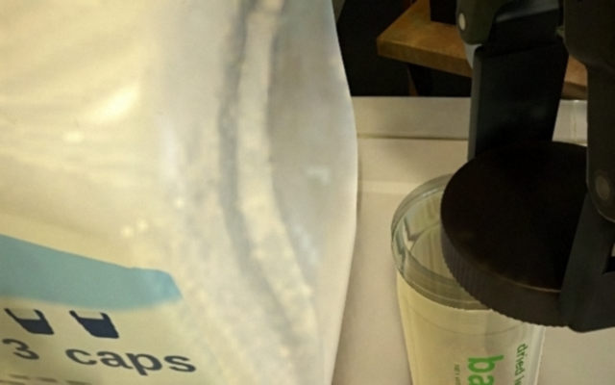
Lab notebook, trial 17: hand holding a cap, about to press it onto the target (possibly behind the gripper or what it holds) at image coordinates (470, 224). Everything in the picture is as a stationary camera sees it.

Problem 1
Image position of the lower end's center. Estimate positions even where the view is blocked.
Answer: (542, 241)
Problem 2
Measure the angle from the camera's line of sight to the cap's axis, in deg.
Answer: 41.2 deg
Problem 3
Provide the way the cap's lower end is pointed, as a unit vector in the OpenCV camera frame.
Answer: [0.19, 0.71, 0.68]
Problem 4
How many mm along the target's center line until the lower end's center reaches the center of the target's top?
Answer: 4.5 mm
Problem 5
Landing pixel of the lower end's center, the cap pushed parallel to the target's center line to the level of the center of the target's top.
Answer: (541, 252)
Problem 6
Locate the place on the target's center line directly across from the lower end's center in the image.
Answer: (470, 213)
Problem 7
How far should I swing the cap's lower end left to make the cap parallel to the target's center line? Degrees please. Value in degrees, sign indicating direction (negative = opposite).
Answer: -0.8
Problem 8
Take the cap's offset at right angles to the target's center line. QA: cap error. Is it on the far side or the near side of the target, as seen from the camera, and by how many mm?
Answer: Near side, 8.1 mm
